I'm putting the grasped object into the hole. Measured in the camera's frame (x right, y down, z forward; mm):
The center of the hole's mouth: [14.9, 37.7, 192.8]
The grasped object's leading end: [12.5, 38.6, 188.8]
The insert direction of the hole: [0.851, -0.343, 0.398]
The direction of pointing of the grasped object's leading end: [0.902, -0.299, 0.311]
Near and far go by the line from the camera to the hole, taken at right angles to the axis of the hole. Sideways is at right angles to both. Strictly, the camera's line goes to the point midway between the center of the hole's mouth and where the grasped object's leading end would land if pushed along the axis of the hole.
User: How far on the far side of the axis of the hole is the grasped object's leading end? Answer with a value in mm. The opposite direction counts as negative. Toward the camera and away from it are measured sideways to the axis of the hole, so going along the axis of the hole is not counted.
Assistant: -2.5

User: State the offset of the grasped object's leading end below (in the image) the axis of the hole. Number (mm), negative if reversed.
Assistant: 0.5

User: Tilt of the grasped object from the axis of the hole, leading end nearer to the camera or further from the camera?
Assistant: nearer

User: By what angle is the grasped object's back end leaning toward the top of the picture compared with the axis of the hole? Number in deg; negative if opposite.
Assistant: 5
